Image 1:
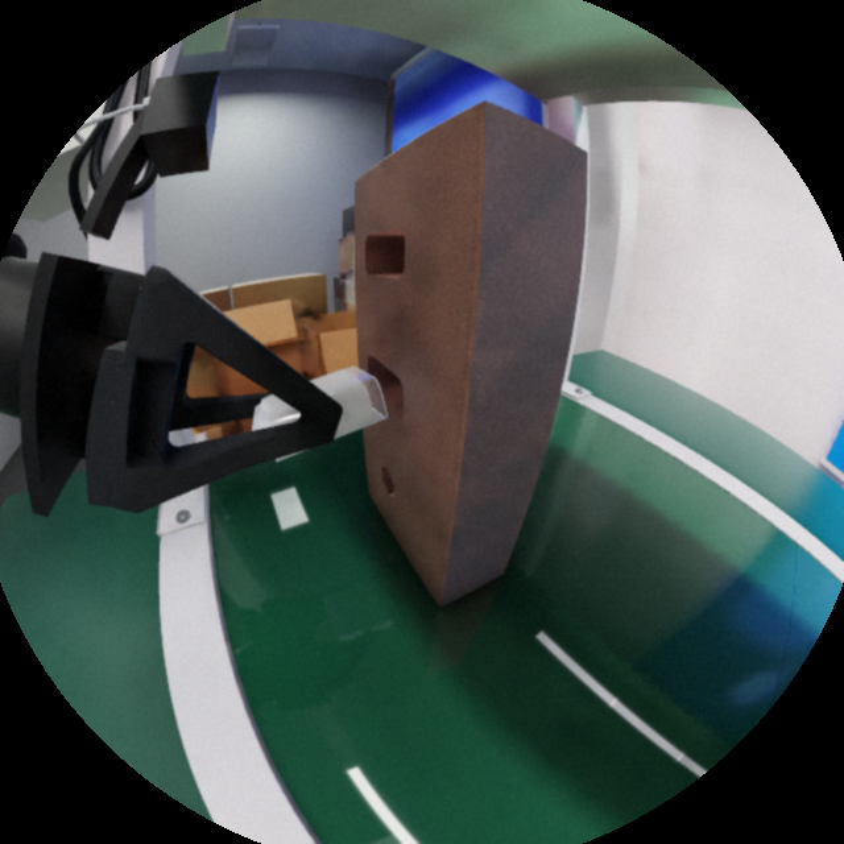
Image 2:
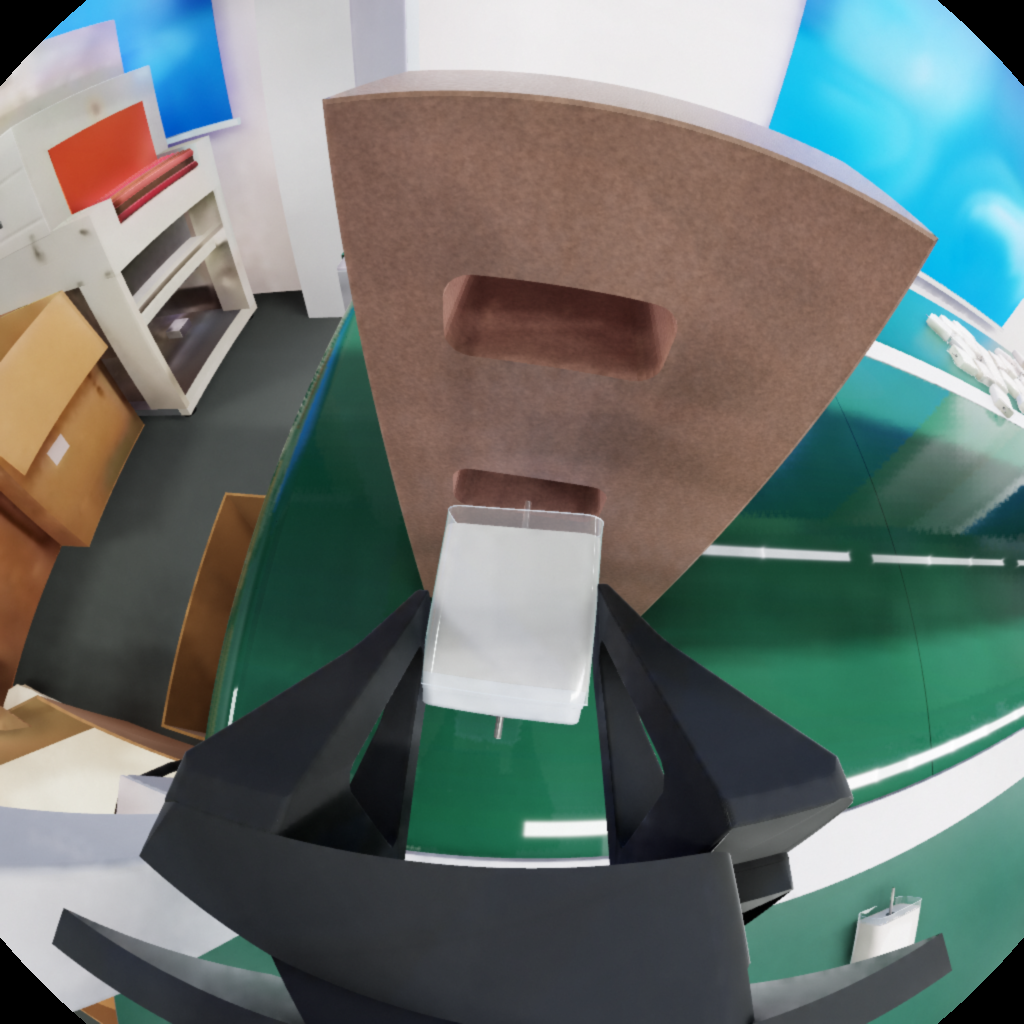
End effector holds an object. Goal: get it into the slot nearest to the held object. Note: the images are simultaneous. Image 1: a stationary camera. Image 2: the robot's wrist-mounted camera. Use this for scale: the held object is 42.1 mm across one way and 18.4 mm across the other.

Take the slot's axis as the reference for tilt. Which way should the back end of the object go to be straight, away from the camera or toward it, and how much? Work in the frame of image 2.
Toward the camera, 9 degrees.
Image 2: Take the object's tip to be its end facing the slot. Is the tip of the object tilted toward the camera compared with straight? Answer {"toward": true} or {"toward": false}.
{"toward": true}
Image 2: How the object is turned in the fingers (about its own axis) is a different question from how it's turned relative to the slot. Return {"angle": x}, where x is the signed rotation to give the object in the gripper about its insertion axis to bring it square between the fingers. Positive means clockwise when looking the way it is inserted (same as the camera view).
{"angle": 7}
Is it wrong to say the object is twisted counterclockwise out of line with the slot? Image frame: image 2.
No
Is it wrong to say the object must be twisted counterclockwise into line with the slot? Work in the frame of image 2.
Yes
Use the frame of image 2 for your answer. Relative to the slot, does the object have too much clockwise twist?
No.
